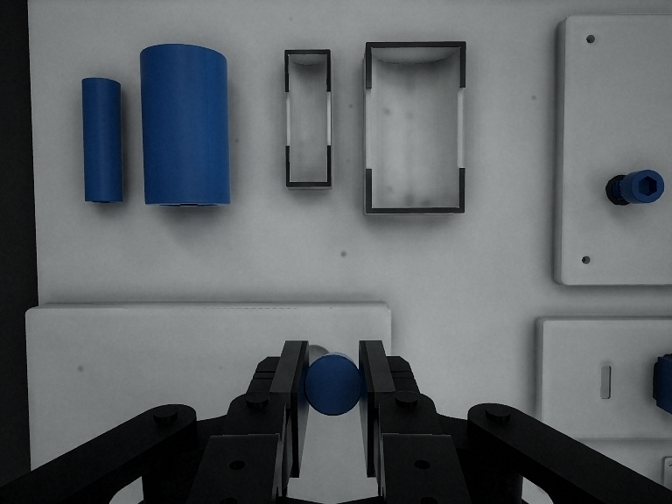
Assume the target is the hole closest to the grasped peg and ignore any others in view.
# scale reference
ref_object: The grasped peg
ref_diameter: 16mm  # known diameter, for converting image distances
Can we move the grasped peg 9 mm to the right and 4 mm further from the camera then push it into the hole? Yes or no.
No. That move goes the wrong way. Tilt the grasped peg's rear end 13° further from the camera, pivoting on its leading end. Shift the grasped peg 9 mm to the left and 4 mm further from the camera. Then slide it straight in.
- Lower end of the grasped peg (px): (335, 374)
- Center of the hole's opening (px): (313, 365)
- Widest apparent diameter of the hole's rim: 41 px
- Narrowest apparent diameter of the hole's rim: 40 px
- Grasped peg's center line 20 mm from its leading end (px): (334, 377)
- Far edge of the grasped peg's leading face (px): (333, 397)
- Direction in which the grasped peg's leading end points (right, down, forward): [0.01, 0.18, 0.98]
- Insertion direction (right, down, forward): [0.01, -0.05, 1.00]
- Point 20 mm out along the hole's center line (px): (310, 379)
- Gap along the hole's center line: 25 mm
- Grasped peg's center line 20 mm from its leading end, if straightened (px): (335, 392)
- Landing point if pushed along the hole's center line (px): (336, 356)
